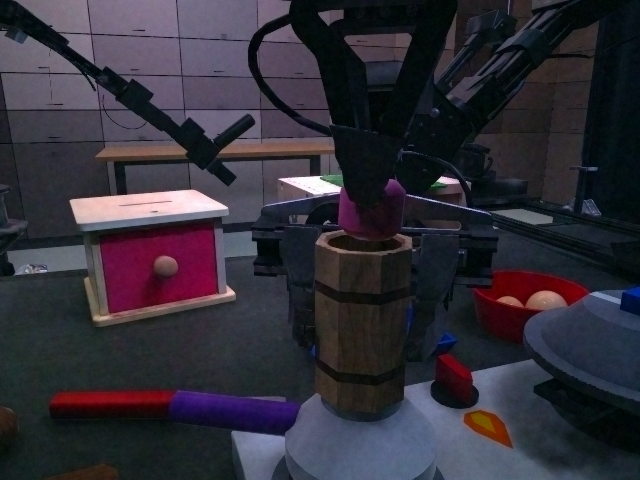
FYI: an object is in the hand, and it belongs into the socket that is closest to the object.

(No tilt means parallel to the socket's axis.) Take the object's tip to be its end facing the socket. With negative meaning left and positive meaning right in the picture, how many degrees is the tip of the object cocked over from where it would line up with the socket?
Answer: -3.8°
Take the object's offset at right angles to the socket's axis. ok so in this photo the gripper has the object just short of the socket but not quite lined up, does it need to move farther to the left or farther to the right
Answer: farther to the left
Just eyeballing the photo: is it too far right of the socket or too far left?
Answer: It's too far right.
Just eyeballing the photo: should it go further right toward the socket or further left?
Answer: It should go further left.
